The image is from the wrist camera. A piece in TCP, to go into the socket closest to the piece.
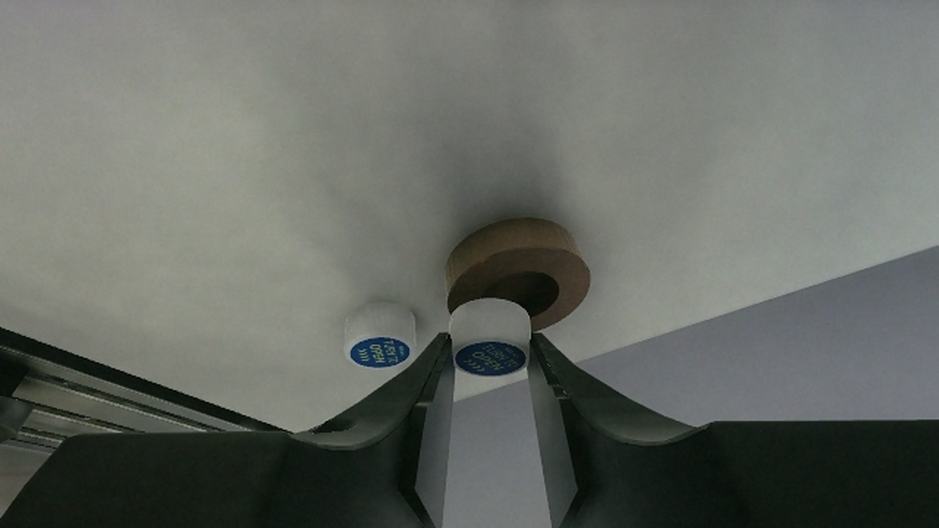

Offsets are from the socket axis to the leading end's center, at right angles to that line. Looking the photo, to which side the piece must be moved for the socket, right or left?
Right
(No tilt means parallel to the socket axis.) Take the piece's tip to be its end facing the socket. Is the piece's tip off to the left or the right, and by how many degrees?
The right, 8°
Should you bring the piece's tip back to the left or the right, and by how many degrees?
The left, 8°
